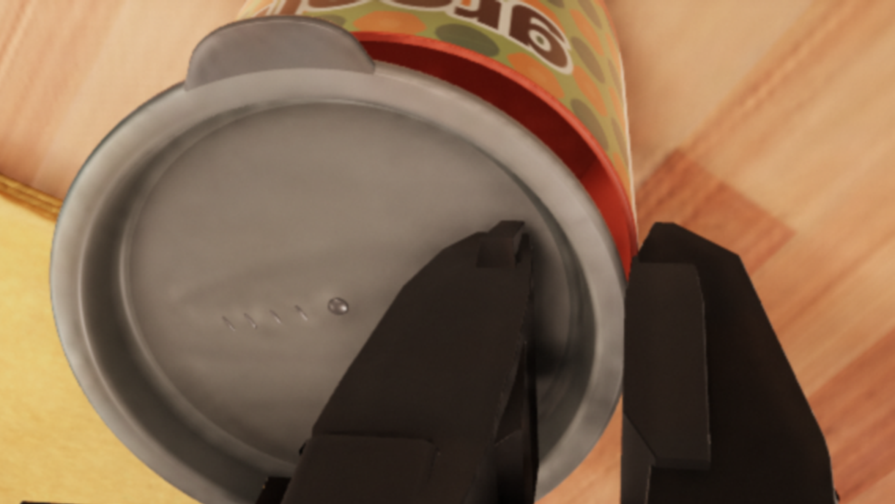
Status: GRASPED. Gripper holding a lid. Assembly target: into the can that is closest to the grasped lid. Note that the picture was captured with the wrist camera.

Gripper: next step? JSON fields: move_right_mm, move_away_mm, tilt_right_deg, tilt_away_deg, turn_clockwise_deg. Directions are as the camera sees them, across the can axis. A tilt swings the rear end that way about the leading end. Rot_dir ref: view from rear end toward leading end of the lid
{"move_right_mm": 3.3, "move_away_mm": 0.5, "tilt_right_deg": 1, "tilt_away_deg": 5, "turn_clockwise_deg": 0}
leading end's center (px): (349, 308)
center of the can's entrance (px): (388, 267)
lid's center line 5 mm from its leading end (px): (341, 331)
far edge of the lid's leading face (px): (307, 475)
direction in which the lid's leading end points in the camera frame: [0.06, -0.52, 0.85]
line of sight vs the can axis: 37°
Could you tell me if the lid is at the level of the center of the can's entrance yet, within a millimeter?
no
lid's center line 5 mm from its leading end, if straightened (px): (342, 334)
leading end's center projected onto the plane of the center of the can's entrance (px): (363, 257)
